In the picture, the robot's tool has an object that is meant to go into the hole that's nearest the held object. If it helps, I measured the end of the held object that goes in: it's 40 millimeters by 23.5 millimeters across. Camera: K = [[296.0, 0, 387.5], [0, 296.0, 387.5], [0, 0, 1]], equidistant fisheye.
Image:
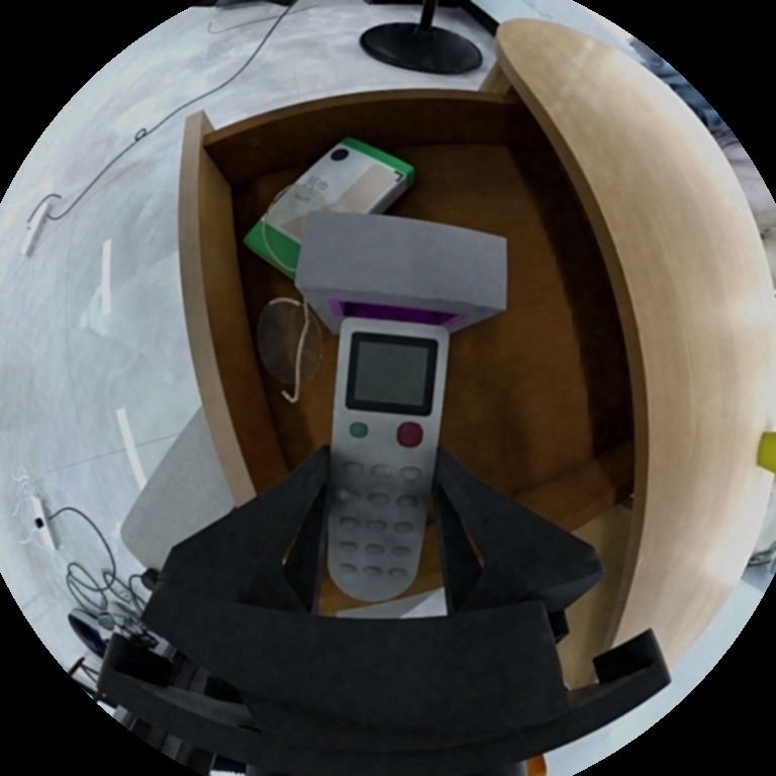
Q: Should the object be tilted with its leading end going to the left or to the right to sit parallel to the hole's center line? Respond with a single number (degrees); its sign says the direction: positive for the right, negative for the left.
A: 0
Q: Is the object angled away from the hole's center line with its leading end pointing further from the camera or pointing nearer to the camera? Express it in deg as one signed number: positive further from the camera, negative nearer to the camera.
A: 0
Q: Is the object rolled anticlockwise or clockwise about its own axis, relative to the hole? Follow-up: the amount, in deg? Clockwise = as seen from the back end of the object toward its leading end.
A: Anticlockwise, 5 degrees
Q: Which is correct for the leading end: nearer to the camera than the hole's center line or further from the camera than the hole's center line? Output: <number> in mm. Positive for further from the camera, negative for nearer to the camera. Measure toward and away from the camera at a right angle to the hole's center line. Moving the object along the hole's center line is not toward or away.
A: -0.2
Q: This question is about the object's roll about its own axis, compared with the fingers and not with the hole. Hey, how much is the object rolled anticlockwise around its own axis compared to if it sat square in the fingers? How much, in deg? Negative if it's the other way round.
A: 1
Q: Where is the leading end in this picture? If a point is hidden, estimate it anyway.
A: [395, 326]
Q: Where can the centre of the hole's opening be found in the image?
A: [395, 314]
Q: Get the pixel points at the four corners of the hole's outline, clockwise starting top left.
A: [338, 301], [458, 314], [439, 325], [343, 315]
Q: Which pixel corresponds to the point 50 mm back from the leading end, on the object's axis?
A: [383, 448]
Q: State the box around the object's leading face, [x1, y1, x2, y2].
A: [343, 317, 448, 335]
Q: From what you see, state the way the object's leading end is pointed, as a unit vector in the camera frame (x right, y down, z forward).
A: [0.09, -0.99, -0.04]
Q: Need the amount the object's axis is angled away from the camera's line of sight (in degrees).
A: 81 degrees
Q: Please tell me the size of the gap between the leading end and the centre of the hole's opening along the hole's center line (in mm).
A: 5.2 mm
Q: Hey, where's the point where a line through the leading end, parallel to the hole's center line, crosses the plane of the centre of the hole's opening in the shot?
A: [396, 314]
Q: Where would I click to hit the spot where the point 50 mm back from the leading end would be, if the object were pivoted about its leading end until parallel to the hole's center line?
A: [384, 448]
